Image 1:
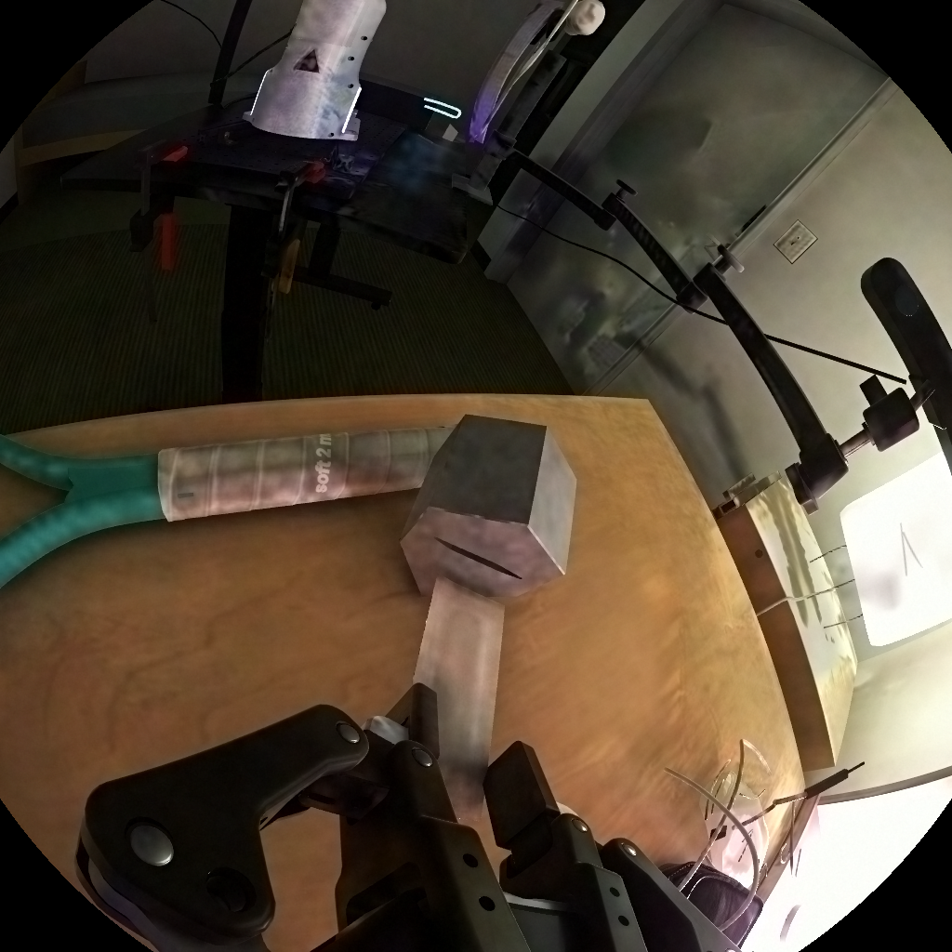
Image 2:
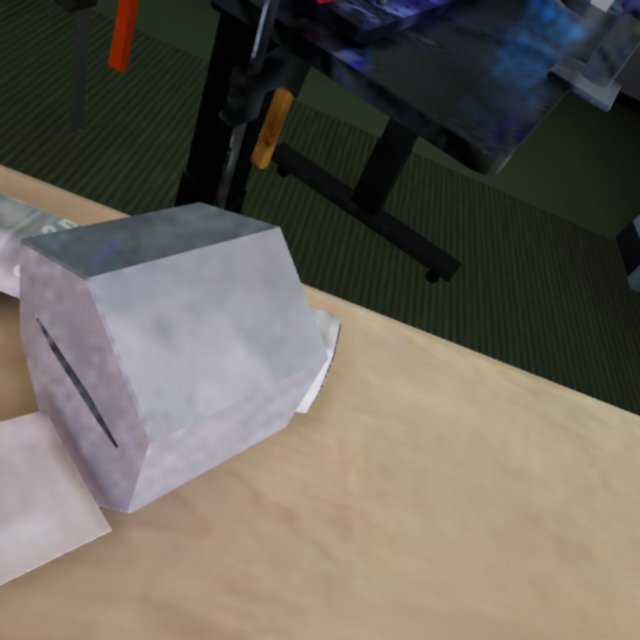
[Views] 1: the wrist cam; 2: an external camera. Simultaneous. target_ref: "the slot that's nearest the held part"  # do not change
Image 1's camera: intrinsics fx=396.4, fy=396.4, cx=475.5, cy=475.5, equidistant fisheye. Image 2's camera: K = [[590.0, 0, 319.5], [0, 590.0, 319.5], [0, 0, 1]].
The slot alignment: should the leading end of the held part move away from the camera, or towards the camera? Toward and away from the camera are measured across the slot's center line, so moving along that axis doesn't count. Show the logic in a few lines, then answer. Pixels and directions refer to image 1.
Image 1: leading end at [471, 590], slot at [479, 559]
Image 2: leading end at [77, 468], slot at [74, 378]
Let g be the gap along the axis, d the offset away from image 1's camera, and s the offset to the right in image 1
s ≈ 0.5 mm
In image 1 it looks 14.2 mm out along the axis: 0.89 g + 0.46 d = 14.2
In image 2 it looks 20.9 mm across the axis (down is positive): 0.79 d + 0.62 s = 20.9
Solving: g = 2.5 mm, d = 26.1 mm
Answer: Towards

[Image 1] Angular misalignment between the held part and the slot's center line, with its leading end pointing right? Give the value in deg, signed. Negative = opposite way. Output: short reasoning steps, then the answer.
Leading end at [471, 590]
50 mm back along its center line: [454, 696]
If it were straight, that would be at [440, 699]
The difference has a component of 12.2 px right
At about 2.64 px/mm, that's 12.2 / 2.64 = 4.6 mm
Its rear end leans asin(4.6 / 50) = 5° that way, so its leading end points left
Answer: -5

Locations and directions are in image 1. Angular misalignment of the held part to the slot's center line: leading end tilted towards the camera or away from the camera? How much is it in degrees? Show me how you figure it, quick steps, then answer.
If it were straight, the held part would be seen about 67° from end-on
It's seen about 55° from end-on
Its rear end leans 67 - 55 = 12° towards the camera, so its leading end points away from the camera
Answer: 12° away

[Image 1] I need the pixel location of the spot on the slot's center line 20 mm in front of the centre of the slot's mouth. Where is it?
[466, 606]

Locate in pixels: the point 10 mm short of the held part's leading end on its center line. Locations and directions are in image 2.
[37, 483]

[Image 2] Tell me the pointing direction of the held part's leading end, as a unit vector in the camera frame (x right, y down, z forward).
[0.60, -0.15, 0.78]

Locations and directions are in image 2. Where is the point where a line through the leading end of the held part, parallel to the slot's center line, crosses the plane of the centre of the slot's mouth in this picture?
[87, 463]

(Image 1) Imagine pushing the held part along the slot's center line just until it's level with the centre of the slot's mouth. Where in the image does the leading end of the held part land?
[473, 585]
